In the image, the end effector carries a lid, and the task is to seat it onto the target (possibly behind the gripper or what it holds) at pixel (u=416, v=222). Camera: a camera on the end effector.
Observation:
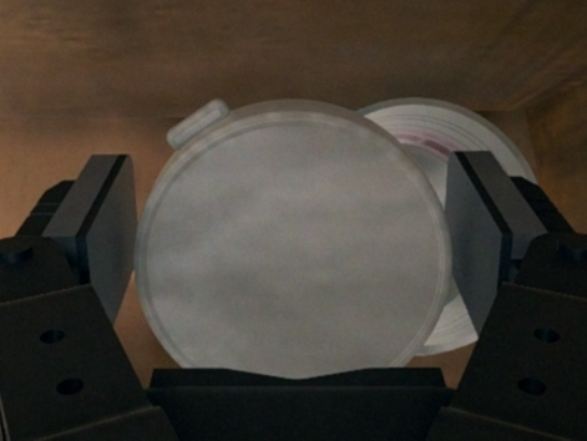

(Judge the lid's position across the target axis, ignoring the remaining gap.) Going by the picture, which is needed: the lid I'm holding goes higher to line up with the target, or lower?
higher
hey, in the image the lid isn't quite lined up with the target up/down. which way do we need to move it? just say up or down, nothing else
up
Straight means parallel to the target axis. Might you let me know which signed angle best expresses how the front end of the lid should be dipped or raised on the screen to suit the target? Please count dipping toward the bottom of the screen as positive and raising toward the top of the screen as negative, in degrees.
+23°
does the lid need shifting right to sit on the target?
yes
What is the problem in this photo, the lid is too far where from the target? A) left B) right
A
